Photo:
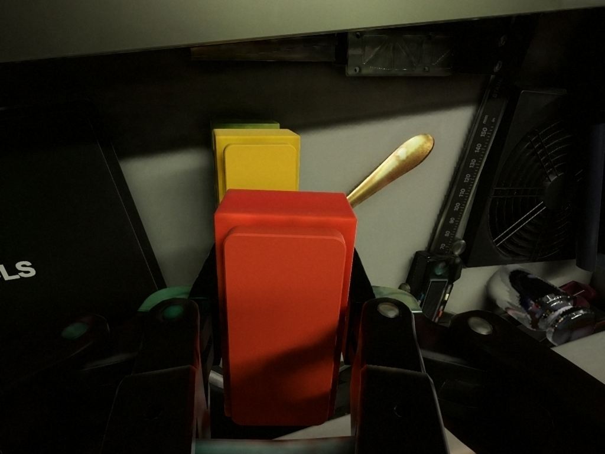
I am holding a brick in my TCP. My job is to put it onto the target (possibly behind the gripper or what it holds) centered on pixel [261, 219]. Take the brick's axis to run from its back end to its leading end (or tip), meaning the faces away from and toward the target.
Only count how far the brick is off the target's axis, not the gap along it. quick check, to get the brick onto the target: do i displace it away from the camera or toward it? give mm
toward the camera, 7.4 mm
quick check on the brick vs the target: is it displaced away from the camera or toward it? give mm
away from the camera, 7.4 mm
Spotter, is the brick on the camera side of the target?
No
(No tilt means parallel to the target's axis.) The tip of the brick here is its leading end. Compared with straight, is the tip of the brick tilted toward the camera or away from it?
The tip is tilted 5° away from the camera.
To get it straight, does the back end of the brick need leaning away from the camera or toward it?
Away from the camera
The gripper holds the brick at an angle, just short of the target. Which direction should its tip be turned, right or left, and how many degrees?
Left, 13 degrees
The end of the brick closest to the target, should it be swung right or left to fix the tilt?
It should be swung left.
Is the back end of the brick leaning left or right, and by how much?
Left, 13°
